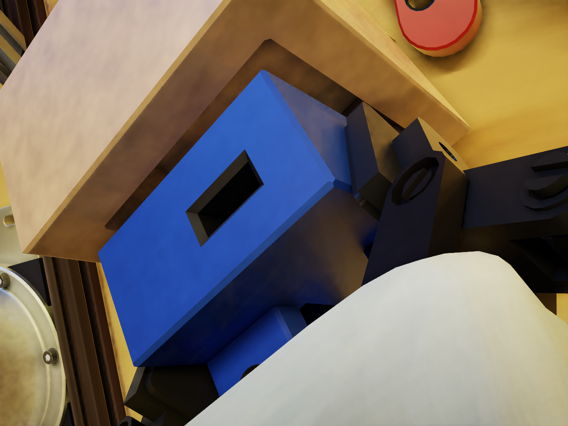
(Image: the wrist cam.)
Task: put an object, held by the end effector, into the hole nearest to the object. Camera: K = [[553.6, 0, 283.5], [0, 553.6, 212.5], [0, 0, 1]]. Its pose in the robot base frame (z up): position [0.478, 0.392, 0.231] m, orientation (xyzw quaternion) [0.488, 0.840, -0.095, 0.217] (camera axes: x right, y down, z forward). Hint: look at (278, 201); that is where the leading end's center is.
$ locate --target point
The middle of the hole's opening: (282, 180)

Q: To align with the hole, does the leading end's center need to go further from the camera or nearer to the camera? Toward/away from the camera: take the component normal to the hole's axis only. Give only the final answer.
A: Further
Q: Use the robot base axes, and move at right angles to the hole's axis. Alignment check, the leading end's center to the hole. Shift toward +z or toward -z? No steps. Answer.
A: -z
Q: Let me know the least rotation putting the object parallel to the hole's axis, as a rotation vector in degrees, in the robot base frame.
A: [0, 0, 1]
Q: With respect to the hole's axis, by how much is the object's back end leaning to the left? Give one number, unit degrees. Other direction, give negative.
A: 0.6
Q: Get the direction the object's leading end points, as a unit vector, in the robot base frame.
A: [-0.34, -0.90, -0.29]
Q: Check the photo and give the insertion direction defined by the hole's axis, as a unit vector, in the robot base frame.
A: [-0.32, -0.90, -0.30]
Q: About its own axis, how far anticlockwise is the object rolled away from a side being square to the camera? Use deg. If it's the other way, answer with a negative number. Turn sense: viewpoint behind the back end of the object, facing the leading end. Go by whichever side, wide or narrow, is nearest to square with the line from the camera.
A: 26.8
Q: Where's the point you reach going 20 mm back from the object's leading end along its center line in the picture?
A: (310, 258)
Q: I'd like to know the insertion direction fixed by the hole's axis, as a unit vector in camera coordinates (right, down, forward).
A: [-0.42, -0.75, 0.51]
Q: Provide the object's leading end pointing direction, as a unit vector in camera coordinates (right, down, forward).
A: [-0.42, -0.76, 0.50]
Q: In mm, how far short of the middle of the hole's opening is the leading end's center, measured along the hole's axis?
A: 10 mm
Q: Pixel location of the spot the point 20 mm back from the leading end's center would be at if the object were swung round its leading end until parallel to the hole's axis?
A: (310, 258)
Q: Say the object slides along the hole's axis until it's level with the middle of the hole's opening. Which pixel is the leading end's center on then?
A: (262, 174)
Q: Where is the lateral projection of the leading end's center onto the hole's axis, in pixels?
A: (297, 206)
